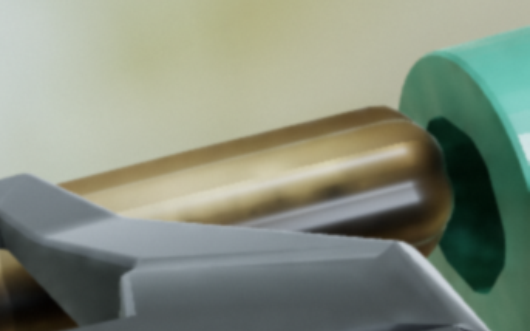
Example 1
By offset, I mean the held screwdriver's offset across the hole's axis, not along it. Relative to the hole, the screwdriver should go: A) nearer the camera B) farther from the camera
B

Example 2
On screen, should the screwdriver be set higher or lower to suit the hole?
lower

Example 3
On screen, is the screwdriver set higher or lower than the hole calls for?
higher

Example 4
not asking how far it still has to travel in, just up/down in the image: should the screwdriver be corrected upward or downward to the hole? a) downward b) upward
a
